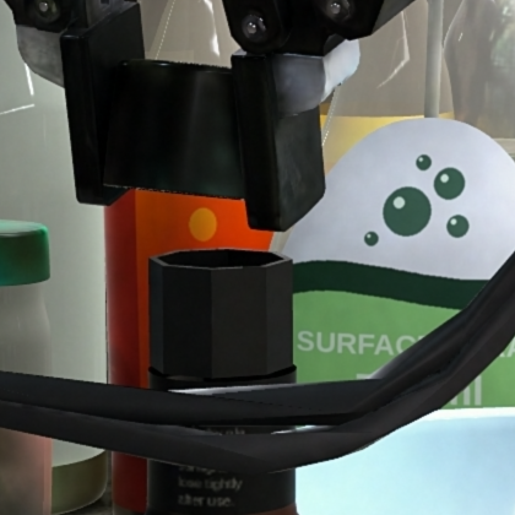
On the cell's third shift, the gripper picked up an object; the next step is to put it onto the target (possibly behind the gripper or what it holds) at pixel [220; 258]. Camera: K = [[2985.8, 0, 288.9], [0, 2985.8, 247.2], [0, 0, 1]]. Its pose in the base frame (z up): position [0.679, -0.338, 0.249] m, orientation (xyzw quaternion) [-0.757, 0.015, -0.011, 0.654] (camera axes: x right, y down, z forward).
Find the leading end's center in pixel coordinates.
(187, 195)
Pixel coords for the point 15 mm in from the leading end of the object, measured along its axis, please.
(195, 120)
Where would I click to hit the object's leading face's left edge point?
(102, 185)
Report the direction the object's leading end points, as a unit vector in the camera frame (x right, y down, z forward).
[-0.11, 0.99, 0.01]
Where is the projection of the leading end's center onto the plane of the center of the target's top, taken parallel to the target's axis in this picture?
(187, 256)
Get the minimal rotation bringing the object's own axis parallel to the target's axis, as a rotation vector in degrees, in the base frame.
[7, -7, 0]
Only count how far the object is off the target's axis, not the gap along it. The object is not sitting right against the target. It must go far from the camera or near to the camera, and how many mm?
Near to the camera, by 3 mm.
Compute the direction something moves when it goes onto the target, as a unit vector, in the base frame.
[0.00, 0.00, -1.00]
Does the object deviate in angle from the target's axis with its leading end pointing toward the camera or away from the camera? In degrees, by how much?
7° toward
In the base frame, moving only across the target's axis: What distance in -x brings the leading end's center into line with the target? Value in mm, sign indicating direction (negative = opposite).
-7
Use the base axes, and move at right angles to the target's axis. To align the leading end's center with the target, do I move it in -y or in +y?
-y
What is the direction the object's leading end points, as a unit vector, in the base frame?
[-0.12, -0.13, -0.98]
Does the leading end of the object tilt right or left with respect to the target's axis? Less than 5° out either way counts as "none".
left
